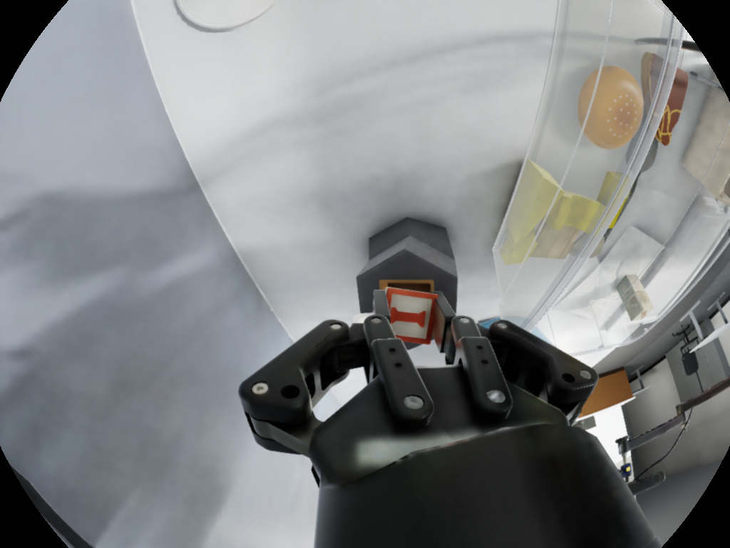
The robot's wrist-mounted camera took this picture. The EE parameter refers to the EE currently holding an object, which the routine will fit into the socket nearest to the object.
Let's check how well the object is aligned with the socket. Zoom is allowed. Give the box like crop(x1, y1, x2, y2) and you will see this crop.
crop(330, 260, 440, 370)
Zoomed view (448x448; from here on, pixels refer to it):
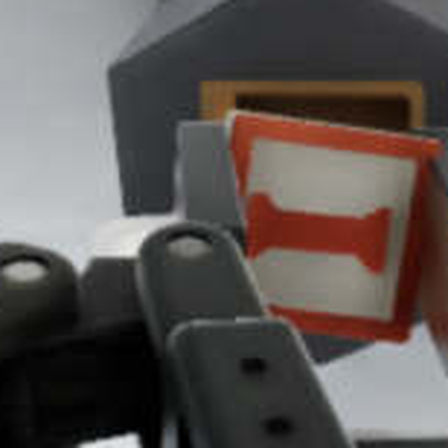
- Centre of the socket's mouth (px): [313, 181]
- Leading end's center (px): [302, 210]
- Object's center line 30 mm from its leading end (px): [323, 227]
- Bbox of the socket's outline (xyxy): [211, 93, 409, 265]
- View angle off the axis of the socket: 28°
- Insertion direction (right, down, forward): [0.25, -0.36, 0.90]
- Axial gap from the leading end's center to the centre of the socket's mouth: 10.5 mm
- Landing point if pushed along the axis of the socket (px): [310, 181]
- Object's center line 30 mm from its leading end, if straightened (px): [275, 309]
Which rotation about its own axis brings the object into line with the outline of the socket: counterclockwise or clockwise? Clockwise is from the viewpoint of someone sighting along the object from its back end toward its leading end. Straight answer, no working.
Counterclockwise
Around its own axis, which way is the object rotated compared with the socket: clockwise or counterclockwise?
Clockwise
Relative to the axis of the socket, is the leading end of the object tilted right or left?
Left
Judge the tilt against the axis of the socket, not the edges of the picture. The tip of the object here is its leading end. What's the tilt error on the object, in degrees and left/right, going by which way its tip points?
7° left
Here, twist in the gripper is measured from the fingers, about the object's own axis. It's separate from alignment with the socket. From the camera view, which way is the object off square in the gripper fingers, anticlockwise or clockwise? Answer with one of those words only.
clockwise
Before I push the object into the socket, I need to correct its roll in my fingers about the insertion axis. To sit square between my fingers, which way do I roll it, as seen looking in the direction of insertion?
Counterclockwise
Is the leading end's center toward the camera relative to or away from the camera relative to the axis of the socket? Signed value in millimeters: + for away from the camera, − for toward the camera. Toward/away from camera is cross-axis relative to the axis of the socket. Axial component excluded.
+0.2
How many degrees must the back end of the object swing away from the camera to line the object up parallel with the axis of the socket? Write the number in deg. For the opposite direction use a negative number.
+27
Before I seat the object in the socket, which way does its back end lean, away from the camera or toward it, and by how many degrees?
Toward the camera, by 27 degrees.
